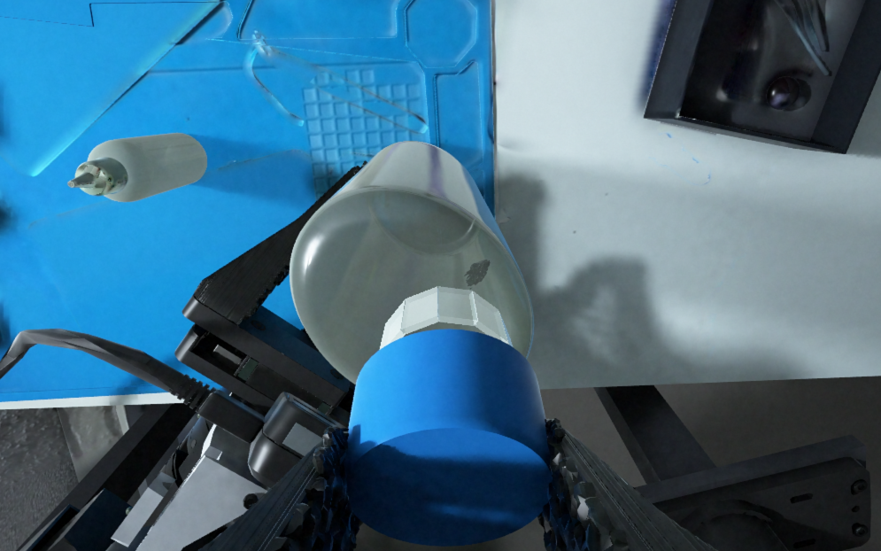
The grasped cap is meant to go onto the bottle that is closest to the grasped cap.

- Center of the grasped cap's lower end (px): [447, 397]
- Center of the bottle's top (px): [447, 383]
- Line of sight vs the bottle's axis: 31°
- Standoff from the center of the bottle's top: 6.2 mm
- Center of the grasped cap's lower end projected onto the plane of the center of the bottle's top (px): [446, 382]
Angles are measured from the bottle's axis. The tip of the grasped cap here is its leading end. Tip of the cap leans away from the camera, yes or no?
No
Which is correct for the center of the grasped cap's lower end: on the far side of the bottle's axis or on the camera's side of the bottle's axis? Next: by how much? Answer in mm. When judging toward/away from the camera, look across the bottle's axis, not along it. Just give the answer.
0.3 mm to the camera's side
